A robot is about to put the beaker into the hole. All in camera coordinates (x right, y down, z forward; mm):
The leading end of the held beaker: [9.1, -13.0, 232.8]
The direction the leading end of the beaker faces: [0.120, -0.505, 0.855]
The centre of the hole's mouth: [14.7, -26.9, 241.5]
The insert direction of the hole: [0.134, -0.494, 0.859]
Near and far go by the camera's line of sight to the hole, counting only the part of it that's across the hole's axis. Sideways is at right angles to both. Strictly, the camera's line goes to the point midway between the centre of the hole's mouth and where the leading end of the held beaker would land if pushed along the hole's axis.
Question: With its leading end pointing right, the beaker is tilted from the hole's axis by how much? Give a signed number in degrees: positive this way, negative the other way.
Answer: -1

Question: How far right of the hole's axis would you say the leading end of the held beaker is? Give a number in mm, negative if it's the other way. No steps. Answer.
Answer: -2.3

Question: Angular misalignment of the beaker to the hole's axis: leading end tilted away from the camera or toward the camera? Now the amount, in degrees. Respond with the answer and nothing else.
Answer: 1 deg toward

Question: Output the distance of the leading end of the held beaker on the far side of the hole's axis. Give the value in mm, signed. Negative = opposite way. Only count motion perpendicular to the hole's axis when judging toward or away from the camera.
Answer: 8.2
